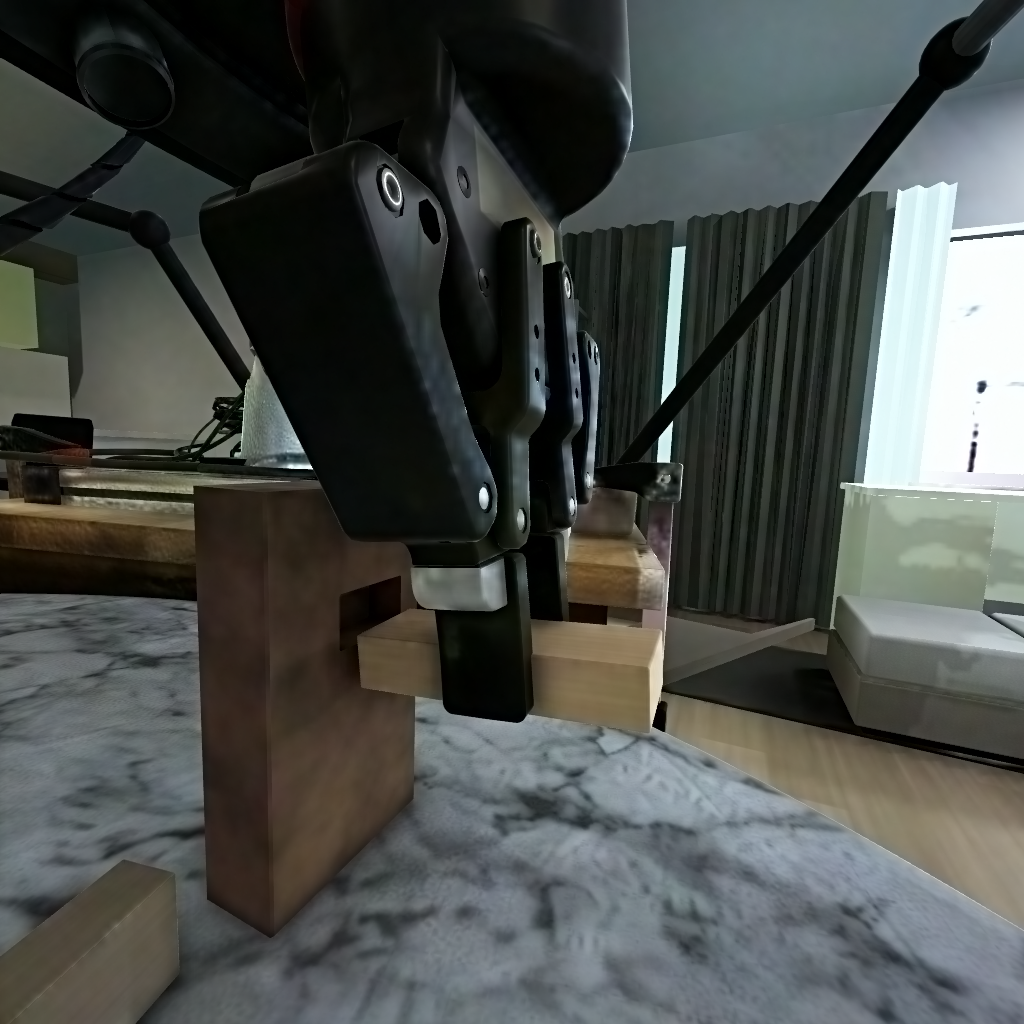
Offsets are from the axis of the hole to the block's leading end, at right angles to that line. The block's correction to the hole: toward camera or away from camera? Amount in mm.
Toward camera, 3.5 mm.

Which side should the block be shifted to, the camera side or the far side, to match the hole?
The camera side, 3.5 mm.

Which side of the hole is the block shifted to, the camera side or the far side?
The far side, 3.5 mm.

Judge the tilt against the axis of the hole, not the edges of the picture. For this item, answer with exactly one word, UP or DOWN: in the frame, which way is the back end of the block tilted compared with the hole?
UP

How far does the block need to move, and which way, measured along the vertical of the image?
8.5 mm toward the top
